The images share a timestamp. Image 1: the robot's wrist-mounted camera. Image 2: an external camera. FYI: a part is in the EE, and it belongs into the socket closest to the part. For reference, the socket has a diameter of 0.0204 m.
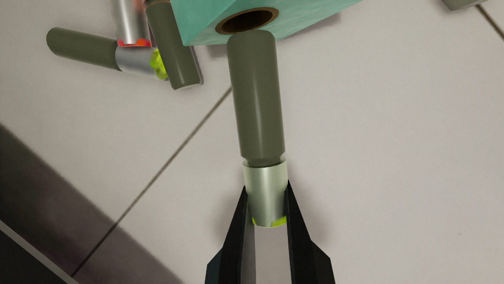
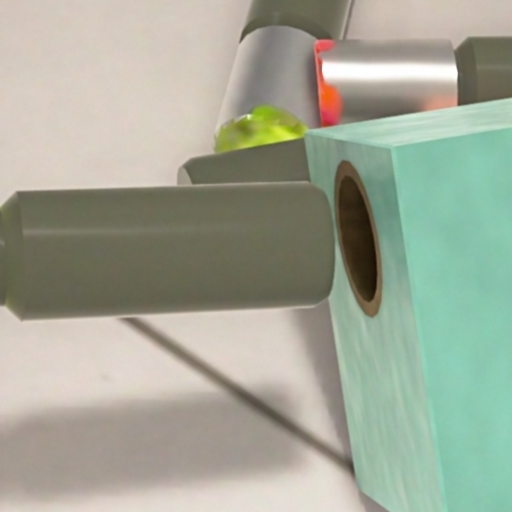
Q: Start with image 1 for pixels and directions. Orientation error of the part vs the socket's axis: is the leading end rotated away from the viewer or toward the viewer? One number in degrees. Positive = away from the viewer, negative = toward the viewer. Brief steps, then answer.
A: If it were straight, the part would be seen about 77° from end-on
It's seen about 73° from end-on
Its back end leans 77 - 73 = 4° toward the viewer, so its leading end points away from the viewer
=> 4
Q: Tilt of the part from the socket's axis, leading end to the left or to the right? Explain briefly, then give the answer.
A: Leading end at [250, 38]
50 mm back along its center line: [263, 159]
If it were straight, that would be at [275, 154]
The difference has a component of 12.3 px to the left
At about 2.22 px/mm, that's 12.3 / 2.22 = 5.5 mm
Its back end leans asin(5.5 / 50) = 6° that way, so its leading end points to the right
=> Right
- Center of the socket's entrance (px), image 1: [246, 22]
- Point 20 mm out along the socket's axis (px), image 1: [258, 74]
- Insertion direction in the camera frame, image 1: [-0.23, -0.94, -0.24]
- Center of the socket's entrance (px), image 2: [357, 239]
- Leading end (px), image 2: [322, 243]
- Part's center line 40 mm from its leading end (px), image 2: [64, 254]
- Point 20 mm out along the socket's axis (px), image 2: [234, 260]
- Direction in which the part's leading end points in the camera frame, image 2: [0.94, -0.05, 0.34]
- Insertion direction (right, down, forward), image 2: [0.92, -0.18, 0.34]
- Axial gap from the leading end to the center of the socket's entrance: 5.8 mm
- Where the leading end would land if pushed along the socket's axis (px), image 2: [357, 237]
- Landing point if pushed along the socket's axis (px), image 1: [246, 22]
